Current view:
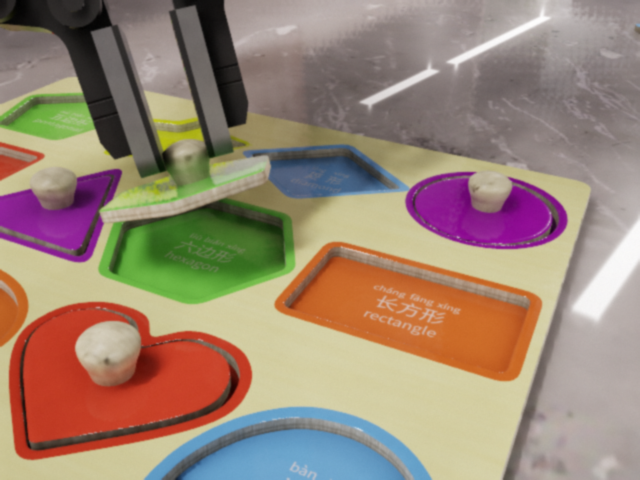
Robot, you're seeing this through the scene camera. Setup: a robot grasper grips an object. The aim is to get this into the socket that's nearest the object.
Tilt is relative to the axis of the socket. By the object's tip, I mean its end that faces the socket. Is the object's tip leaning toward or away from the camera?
It's leaning toward the camera.
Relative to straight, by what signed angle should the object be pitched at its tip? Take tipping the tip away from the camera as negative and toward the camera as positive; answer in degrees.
-18°
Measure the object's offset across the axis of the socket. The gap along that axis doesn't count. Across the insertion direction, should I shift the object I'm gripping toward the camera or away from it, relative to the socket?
I should shift it toward the camera.
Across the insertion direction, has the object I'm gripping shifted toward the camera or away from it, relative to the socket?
It has shifted away from the camera.
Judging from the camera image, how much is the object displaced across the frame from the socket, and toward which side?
2 mm toward the left
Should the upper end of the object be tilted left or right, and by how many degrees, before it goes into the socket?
Right, 12 degrees
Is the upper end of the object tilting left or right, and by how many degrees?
Left, 12 degrees
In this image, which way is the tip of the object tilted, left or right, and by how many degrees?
Right, 12 degrees
